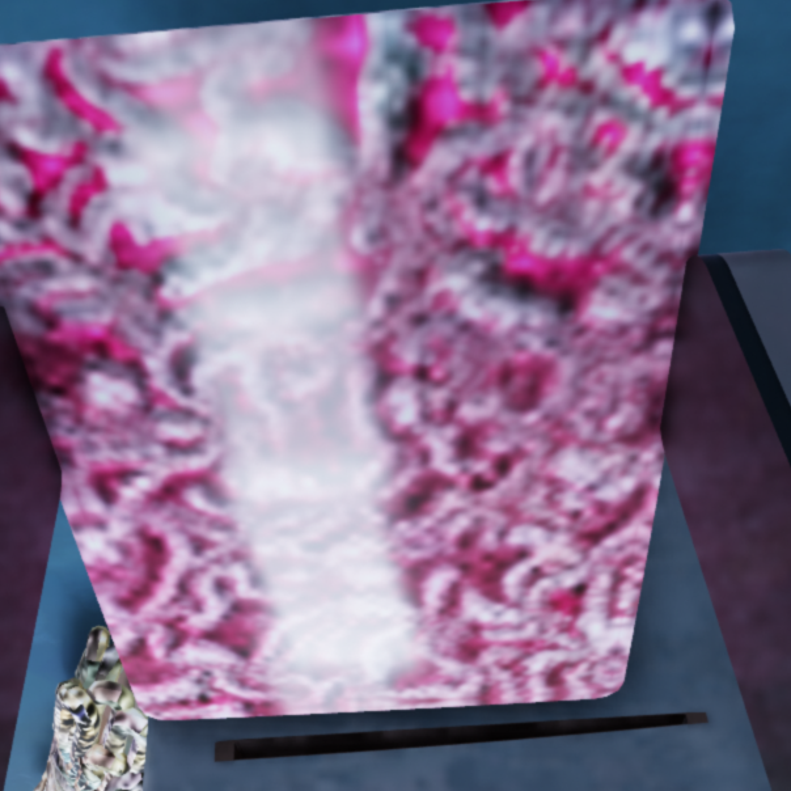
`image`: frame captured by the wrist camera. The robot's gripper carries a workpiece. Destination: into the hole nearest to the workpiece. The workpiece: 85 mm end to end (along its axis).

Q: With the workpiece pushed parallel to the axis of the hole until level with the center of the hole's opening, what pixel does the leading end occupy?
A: [387, 743]
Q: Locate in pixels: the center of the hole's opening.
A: [458, 735]
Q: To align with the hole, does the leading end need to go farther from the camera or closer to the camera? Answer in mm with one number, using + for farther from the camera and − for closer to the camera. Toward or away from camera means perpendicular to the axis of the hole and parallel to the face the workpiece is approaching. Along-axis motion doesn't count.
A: 0.1
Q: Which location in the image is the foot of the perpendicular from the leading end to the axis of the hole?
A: [457, 700]
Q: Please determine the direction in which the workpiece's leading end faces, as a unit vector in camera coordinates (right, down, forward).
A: [0.07, 0.75, 0.65]
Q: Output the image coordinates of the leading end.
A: [380, 709]
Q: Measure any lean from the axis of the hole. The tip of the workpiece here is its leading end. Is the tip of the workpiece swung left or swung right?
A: It's swung left.
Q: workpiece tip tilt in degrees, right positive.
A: -2
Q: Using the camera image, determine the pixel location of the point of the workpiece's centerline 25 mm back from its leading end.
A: [368, 577]
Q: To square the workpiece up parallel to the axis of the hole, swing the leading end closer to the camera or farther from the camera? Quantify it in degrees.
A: 12° farther
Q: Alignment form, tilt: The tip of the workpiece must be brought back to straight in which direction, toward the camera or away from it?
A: The tip must be brought back 12° away from the camera.
